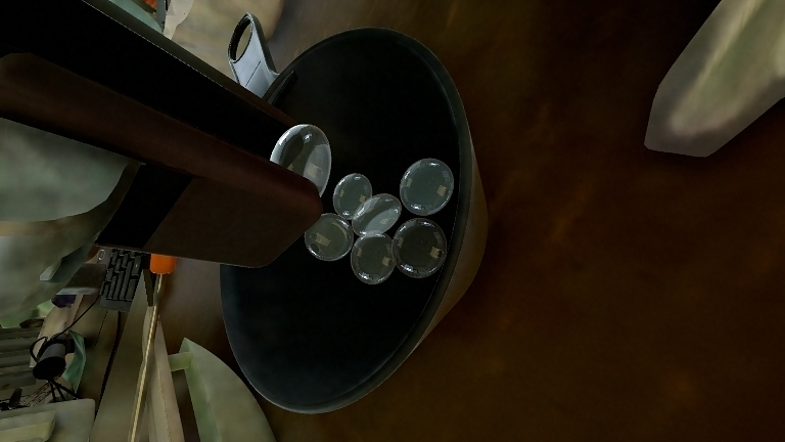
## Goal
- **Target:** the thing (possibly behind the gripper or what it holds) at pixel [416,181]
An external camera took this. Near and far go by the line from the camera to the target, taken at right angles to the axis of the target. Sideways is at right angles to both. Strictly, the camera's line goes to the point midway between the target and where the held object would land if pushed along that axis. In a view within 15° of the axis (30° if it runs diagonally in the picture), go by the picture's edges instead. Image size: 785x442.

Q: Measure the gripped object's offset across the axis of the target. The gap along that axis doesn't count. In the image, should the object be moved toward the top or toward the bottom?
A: Top

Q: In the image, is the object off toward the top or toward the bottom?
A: Bottom

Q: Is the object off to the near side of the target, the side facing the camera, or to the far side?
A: far

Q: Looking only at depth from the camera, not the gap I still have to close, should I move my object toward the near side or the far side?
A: Toward the near side.

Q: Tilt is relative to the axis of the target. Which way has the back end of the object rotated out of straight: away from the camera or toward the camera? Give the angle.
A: Away from the camera, 8°

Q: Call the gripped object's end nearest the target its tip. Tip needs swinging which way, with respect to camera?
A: Away from the camera.

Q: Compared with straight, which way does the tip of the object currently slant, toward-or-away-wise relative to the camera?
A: Toward the camera

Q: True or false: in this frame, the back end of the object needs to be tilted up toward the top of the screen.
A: True

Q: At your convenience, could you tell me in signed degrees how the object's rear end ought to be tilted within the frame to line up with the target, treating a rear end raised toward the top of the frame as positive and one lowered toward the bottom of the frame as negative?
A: +7°

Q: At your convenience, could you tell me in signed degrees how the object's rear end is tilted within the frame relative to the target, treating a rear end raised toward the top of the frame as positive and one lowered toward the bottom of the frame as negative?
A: -7°
